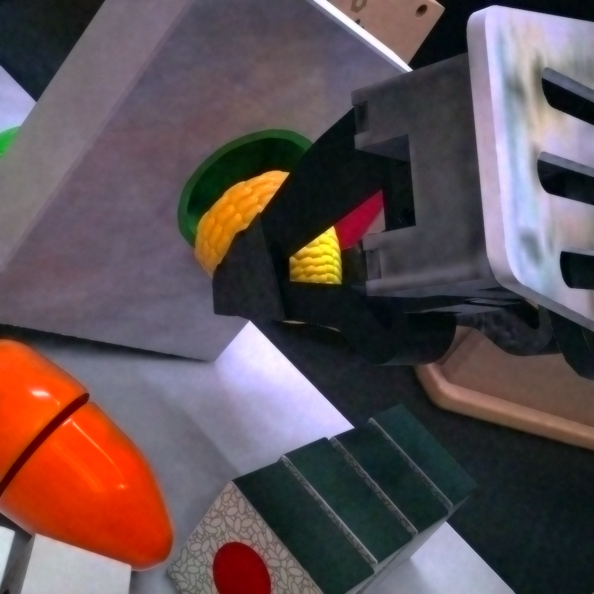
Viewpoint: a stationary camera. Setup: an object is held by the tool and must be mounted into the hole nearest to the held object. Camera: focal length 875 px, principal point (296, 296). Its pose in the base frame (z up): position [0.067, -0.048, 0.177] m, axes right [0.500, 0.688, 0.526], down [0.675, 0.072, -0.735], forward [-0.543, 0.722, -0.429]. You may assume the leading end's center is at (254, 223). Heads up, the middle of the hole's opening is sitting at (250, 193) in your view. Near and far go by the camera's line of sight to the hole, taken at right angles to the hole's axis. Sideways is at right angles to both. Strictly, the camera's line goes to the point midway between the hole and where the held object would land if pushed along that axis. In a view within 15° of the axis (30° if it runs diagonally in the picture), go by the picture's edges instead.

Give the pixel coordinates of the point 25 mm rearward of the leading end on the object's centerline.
(297, 279)

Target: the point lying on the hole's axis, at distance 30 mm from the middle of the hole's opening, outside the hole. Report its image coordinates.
(300, 259)

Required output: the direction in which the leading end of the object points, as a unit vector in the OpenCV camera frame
[-0.51, -0.68, 0.53]

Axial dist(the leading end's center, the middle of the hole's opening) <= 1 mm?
no

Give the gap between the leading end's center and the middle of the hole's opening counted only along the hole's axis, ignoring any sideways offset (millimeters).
7 mm

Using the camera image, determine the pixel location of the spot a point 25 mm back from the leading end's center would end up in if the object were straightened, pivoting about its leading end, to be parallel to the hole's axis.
(296, 279)

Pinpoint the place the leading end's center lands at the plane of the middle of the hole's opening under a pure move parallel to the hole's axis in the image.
(243, 208)

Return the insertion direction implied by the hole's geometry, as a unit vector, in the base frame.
[-1.00, 0.00, 0.00]

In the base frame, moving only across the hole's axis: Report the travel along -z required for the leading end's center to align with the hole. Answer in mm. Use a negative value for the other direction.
-5

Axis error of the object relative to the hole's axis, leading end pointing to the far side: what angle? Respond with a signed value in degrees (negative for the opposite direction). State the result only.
-1

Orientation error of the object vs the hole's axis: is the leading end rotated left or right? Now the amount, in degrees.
left, 1 degree

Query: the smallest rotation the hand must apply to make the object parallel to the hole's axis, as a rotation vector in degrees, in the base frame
[0, 0, -1]

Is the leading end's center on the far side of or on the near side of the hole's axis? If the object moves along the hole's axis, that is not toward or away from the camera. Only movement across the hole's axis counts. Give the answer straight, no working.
far side

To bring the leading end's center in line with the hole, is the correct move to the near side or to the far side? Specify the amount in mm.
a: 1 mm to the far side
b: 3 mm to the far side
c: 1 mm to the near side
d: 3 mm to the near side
d

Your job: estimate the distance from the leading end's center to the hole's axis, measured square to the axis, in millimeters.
5 mm
